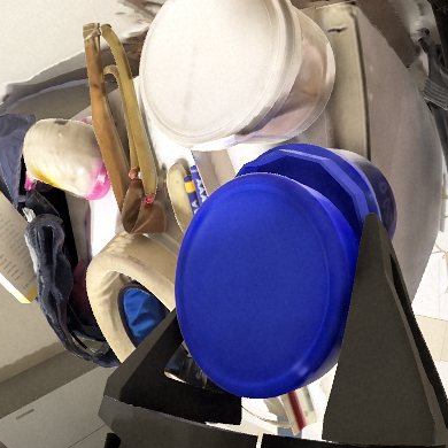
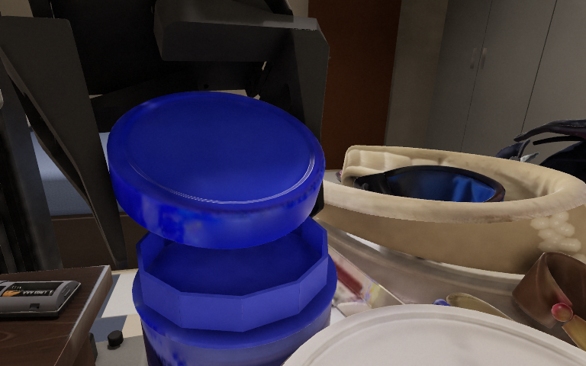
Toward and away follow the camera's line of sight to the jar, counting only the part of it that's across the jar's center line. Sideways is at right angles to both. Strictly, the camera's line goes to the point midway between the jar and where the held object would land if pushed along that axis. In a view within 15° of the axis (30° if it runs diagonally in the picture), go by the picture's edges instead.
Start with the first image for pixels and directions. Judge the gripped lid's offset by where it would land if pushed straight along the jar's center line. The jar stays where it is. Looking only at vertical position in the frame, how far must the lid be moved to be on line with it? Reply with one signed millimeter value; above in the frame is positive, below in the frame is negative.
+13.6 mm

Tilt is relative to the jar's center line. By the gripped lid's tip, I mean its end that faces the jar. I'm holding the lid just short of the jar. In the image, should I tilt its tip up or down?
Up

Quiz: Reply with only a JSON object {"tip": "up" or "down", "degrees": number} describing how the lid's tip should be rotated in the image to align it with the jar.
{"tip": "up", "degrees": 20.5}
